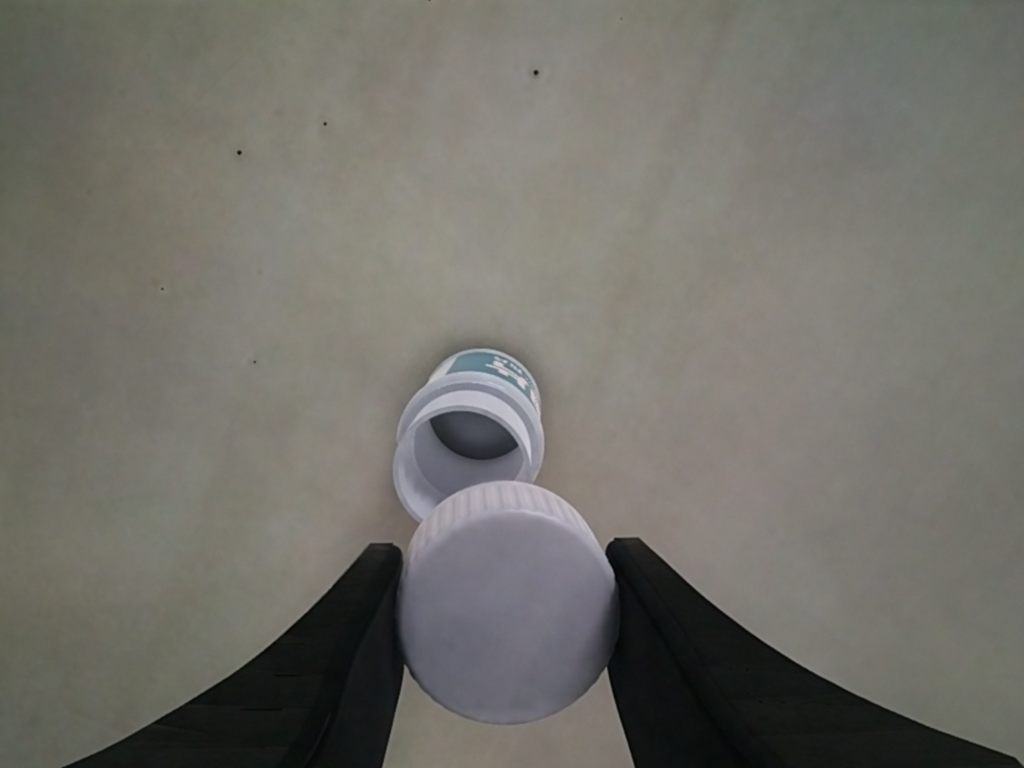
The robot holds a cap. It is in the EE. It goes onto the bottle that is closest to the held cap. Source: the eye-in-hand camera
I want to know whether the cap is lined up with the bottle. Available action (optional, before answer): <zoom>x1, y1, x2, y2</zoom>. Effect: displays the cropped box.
<zoom>240, 310, 690, 760</zoom>
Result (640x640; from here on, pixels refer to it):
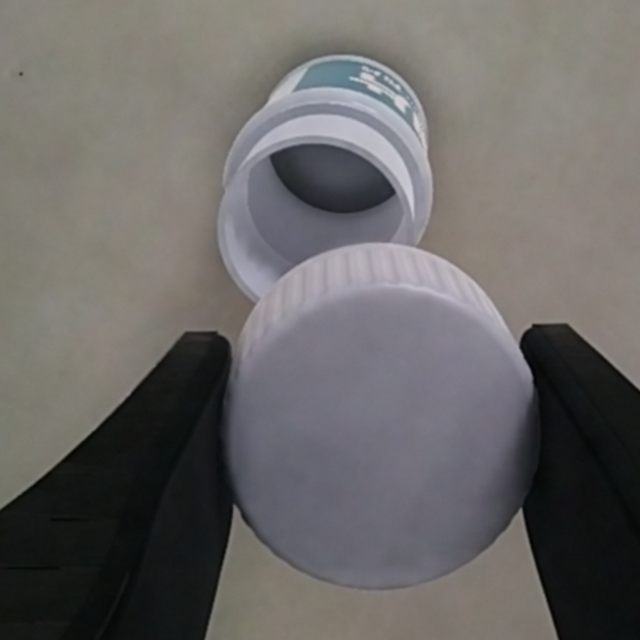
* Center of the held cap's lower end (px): (373, 379)
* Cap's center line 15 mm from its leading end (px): (381, 429)
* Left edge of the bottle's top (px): (217, 214)
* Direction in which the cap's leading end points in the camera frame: [-0.07, -0.08, 0.99]
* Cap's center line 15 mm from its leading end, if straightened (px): (369, 442)
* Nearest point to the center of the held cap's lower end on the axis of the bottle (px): (292, 307)
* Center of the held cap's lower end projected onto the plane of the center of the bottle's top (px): (380, 290)
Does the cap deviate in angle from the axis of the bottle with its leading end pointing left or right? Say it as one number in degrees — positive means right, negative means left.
-4
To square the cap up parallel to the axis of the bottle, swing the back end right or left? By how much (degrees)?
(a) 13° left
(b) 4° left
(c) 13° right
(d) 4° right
b
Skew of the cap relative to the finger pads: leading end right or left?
Left
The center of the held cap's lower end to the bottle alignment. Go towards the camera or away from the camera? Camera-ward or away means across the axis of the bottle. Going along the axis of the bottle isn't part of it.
Towards
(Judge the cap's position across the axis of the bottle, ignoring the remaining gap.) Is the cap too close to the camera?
No.
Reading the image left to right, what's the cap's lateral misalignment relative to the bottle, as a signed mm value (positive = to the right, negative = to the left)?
+11.6 mm
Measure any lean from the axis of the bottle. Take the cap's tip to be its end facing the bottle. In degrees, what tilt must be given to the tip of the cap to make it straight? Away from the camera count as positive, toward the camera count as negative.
-7°
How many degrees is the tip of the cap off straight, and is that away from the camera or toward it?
7°, away from the camera
